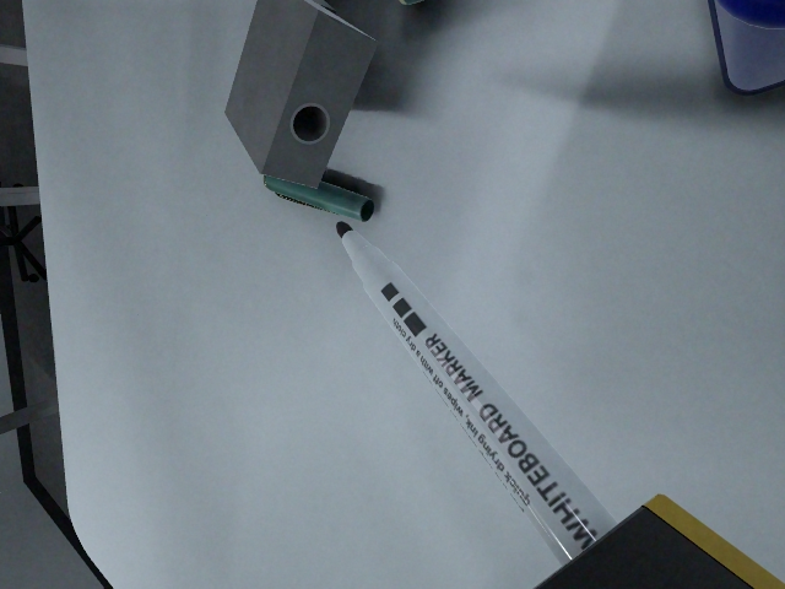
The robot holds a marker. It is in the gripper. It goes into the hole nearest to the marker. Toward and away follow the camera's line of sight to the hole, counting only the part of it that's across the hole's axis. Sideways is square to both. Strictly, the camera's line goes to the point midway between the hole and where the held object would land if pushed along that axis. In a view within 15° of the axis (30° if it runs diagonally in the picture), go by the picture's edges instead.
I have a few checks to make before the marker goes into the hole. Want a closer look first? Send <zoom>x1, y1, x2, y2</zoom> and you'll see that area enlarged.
<zoom>140, 20, 470, 350</zoom>
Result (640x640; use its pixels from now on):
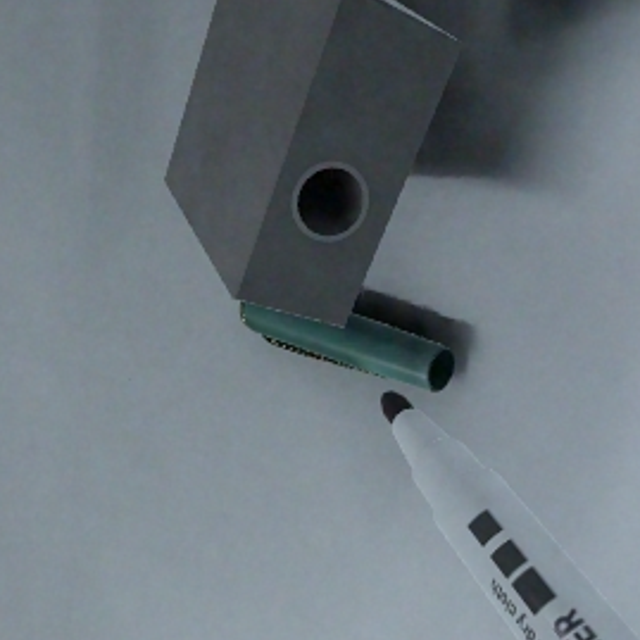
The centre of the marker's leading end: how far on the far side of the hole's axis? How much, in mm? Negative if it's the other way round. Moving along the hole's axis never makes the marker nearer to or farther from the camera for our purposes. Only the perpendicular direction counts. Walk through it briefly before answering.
Leading end at (385, 394), hole at (330, 202)
Gap along the axis ≈ 36.9 mm
Pushed straight in, it lands at (312, 292)
Its miss has a component of 58.2 px to the far side
Scale that way ≈ 5.01 px/mm
Offset = 58.2 / 5.01 = 11.6 mm
Answer: 11.6
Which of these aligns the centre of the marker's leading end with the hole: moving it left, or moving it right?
right
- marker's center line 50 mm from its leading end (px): (543, 597)
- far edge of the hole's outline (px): (349, 228)
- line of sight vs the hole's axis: 28 deg
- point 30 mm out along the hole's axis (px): (395, 276)
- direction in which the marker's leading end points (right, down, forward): [-0.48, -0.61, 0.63]
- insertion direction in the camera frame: [-0.45, -0.62, 0.64]
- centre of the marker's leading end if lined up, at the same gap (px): (412, 296)
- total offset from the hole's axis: 17.3 mm
